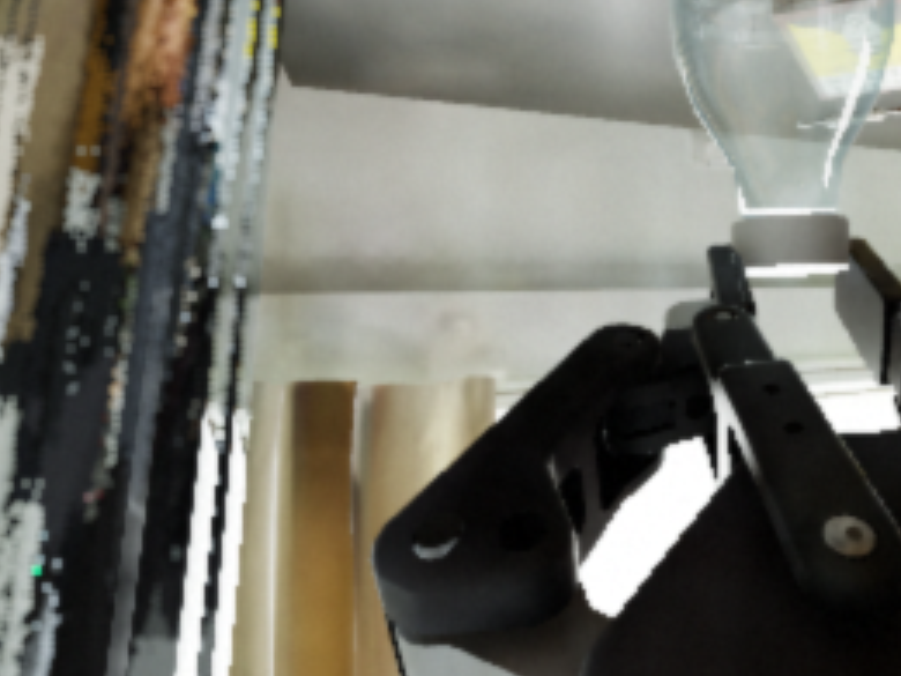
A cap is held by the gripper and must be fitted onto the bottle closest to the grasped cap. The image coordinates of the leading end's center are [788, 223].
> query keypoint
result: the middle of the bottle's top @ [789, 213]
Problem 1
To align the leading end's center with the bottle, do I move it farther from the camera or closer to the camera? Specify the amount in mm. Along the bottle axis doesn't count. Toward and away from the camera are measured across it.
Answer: Unclear from this view: somewhere between 3.0 mm closer and 22.0 mm farther. A closer look or another angle would help.
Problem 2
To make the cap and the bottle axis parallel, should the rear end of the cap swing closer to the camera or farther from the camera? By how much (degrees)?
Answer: farther, 1°
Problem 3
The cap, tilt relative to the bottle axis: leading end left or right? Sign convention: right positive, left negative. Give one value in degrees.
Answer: 0
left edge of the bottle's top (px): [739, 215]
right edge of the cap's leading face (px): [848, 220]
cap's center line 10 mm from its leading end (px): [790, 262]
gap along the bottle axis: 2.8 mm
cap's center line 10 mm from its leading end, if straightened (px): [790, 262]
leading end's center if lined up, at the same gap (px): [789, 224]
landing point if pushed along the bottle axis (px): [788, 212]
